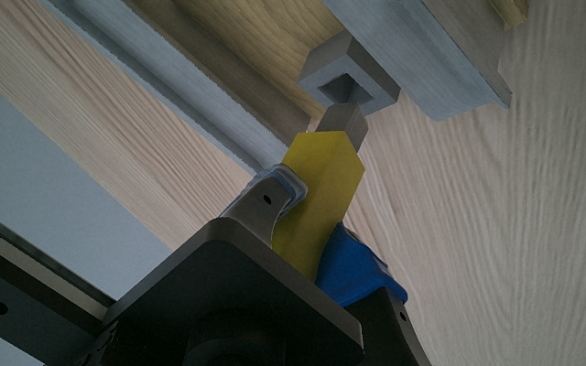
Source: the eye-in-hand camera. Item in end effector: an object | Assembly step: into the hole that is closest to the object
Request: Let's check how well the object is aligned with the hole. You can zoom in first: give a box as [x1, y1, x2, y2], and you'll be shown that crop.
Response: [290, 20, 490, 220]
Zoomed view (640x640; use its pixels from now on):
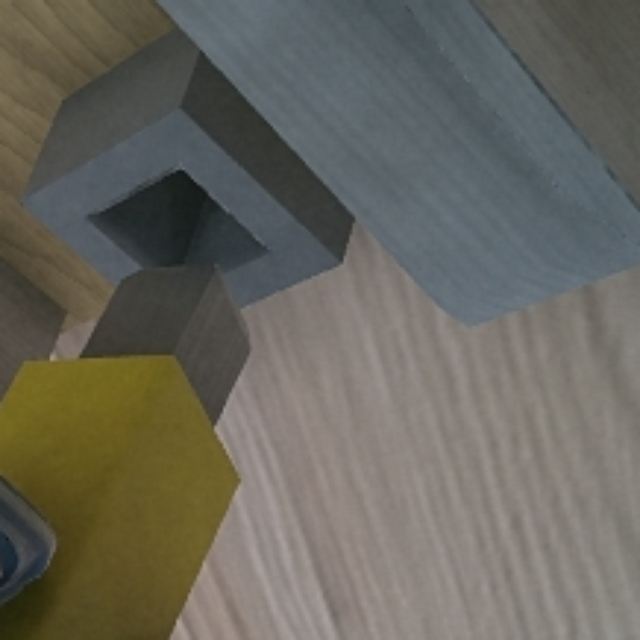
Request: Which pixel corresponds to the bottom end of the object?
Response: (195, 296)
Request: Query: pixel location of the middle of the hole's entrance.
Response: (176, 233)
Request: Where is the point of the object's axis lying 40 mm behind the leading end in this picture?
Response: (55, 571)
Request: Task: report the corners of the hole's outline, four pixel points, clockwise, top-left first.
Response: (89, 217), (178, 168), (265, 250), (175, 293)
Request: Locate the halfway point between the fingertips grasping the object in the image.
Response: (26, 608)
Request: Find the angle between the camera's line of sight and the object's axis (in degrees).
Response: 49°
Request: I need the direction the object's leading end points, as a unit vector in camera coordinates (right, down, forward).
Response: [0.41, -0.76, 0.51]
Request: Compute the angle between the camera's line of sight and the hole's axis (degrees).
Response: 49°
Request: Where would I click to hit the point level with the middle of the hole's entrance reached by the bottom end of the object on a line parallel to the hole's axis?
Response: (218, 229)
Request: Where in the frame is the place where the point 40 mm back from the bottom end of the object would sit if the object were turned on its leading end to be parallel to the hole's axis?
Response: (95, 593)
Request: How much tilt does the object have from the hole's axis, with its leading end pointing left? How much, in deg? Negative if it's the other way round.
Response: -7
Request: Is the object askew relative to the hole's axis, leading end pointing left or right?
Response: Right
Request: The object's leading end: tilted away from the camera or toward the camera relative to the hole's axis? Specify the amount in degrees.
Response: Away, 2°
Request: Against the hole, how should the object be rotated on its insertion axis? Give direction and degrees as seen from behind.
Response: Anticlockwise 19°
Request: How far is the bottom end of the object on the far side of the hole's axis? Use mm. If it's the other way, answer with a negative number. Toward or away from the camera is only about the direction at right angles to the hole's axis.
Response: -3.1
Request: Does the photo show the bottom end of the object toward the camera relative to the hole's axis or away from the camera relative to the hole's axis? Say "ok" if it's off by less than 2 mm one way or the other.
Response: Toward
